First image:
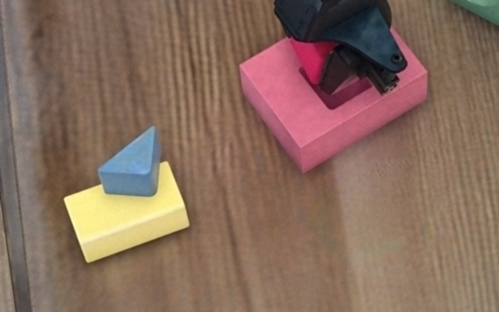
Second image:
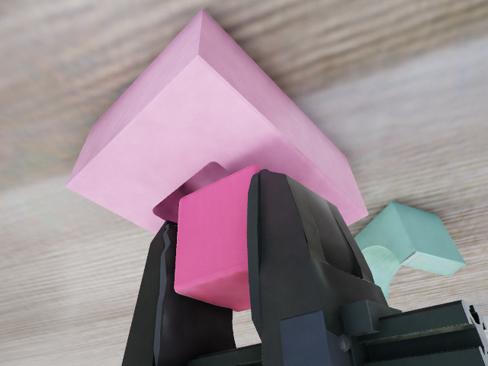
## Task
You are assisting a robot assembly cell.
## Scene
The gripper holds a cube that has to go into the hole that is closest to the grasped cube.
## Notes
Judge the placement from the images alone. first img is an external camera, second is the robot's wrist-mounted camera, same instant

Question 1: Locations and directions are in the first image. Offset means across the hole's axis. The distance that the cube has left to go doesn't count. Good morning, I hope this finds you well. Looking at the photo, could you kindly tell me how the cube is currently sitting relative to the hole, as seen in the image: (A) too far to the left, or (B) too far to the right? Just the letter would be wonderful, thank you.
A
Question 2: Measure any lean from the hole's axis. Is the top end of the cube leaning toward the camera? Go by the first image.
Yes
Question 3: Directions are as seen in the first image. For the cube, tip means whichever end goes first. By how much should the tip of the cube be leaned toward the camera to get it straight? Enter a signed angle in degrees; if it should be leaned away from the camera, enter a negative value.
2.2°
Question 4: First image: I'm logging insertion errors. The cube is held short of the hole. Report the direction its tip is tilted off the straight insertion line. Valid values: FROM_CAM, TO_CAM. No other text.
FROM_CAM
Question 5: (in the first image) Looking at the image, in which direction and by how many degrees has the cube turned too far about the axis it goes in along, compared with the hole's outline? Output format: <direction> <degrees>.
clockwise 7.4
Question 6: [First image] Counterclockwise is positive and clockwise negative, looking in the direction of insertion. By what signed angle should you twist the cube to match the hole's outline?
+7.4°
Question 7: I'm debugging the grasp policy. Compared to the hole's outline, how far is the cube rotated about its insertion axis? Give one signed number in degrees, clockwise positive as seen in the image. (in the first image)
7.4°
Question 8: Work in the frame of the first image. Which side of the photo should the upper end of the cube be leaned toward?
The left.
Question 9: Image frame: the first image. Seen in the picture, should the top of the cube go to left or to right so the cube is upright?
left
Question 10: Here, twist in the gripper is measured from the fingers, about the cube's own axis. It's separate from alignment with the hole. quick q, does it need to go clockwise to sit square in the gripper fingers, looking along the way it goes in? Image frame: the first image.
no
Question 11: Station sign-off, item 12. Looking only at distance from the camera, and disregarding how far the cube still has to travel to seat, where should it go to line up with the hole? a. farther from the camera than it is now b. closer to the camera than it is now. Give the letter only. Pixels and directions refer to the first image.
b
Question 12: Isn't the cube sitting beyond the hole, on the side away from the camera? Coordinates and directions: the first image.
Yes
